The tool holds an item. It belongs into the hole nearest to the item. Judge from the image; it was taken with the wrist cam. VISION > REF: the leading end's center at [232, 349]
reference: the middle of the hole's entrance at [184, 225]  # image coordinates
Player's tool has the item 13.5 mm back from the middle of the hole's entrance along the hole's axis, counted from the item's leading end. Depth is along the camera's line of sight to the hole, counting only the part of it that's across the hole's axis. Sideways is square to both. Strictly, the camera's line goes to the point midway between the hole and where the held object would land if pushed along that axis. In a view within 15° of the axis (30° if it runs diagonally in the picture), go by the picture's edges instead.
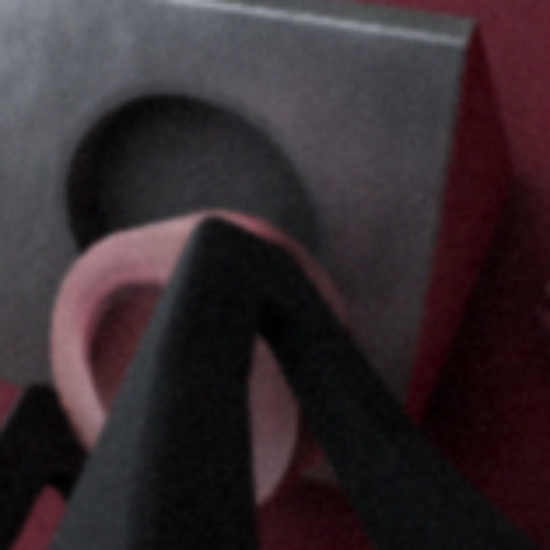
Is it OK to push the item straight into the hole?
No. Tilt the item's back end 19° to the right and 3° away from the viewer, pivoting on its leading end. Move the item 18.7 mm to the left and 3.7 mm toward the viewer. Then slide it straight in.

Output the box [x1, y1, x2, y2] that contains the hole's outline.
[66, 95, 317, 342]

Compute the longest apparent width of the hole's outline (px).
273 px

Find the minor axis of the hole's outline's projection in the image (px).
223 px

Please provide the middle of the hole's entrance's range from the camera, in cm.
15.1 cm

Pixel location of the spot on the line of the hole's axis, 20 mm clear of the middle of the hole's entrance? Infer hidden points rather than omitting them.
[131, 280]

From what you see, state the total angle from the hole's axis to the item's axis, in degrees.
19°
